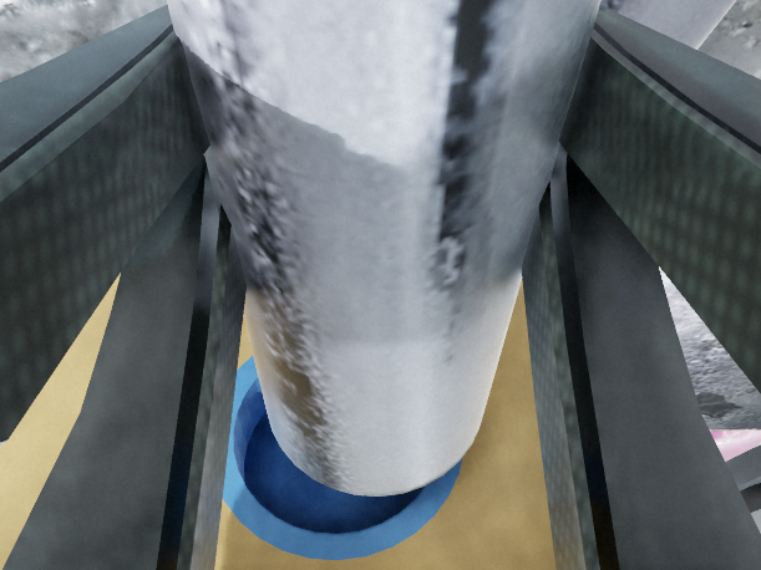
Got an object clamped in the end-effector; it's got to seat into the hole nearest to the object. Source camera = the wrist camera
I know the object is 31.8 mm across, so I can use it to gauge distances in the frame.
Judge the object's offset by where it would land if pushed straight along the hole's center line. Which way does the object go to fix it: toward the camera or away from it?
Away from the camera, 1.0 mm.
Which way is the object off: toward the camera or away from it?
Toward the camera, 1.0 mm.
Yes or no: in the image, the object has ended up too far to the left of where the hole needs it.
No
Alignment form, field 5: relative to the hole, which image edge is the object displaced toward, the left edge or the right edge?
Right edge
